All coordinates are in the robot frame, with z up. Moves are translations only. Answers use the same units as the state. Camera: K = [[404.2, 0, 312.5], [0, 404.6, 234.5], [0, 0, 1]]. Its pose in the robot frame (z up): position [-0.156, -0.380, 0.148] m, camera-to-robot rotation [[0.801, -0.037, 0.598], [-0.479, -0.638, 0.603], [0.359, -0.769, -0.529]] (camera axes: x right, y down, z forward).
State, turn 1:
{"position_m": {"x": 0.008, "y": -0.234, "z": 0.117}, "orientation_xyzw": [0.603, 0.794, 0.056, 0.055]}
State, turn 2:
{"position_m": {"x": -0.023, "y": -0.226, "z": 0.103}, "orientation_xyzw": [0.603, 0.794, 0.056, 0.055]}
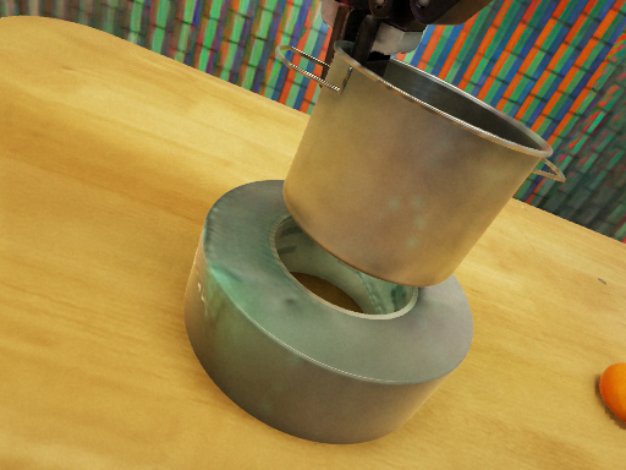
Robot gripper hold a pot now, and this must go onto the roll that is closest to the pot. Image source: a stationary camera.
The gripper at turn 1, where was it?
{"x": 0.008, "y": -0.234, "z": 0.117}
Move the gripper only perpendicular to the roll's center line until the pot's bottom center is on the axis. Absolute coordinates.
{"x": -0.029, "y": -0.229, "z": 0.103}
